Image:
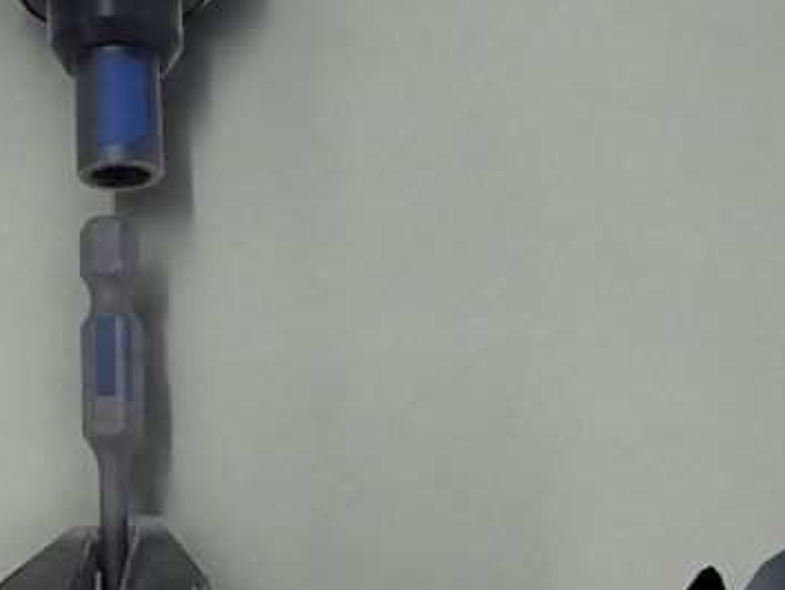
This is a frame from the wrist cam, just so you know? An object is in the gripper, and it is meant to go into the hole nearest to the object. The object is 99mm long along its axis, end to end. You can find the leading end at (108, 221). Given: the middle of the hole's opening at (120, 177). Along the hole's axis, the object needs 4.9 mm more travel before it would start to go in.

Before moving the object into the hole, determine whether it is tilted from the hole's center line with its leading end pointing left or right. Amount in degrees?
0.6 degrees right
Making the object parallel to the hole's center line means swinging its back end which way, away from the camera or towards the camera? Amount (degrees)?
0.7 degrees towards
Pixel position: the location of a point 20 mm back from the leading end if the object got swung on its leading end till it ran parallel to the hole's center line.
(113, 386)
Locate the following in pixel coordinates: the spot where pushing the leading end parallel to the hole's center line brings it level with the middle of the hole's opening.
(107, 182)
